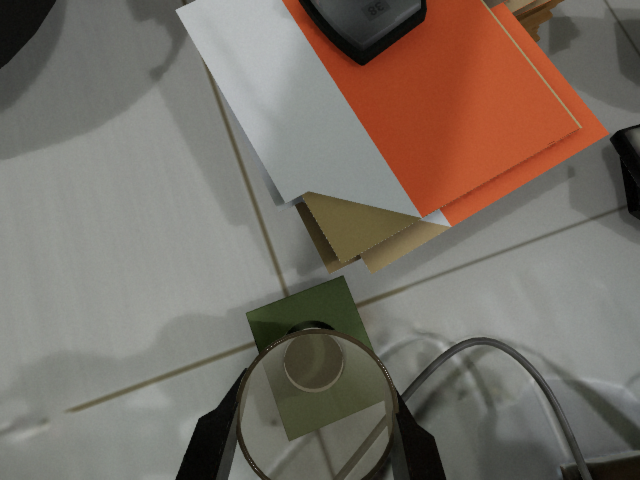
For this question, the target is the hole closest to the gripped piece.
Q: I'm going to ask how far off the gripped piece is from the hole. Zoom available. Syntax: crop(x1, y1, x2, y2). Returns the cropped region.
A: crop(240, 280, 390, 430)
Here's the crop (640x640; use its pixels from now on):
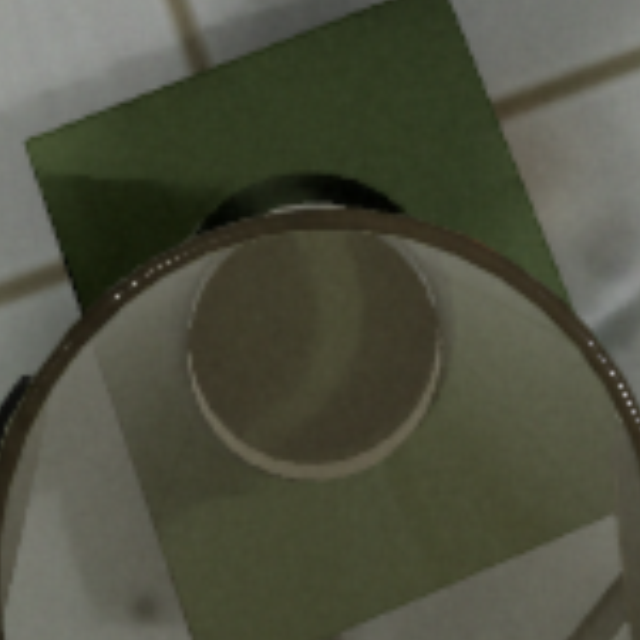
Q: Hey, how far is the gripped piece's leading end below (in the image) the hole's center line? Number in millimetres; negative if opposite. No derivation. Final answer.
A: 1.0
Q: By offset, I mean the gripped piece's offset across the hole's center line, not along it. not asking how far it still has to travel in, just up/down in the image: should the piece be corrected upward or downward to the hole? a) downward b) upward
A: b
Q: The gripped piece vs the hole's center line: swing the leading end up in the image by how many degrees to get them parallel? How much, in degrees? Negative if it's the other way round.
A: -6
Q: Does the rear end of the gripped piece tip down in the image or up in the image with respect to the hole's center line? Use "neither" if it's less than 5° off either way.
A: Down
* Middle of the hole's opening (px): (308, 323)
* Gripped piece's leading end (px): (313, 335)
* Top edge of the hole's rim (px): (308, 172)
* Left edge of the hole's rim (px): (159, 324)
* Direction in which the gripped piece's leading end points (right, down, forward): [-0.03, 0.10, 0.99]
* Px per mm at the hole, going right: 6.2
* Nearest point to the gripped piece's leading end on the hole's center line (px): (308, 328)
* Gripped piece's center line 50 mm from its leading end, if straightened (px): (319, 382)
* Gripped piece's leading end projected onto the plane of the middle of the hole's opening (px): (313, 330)
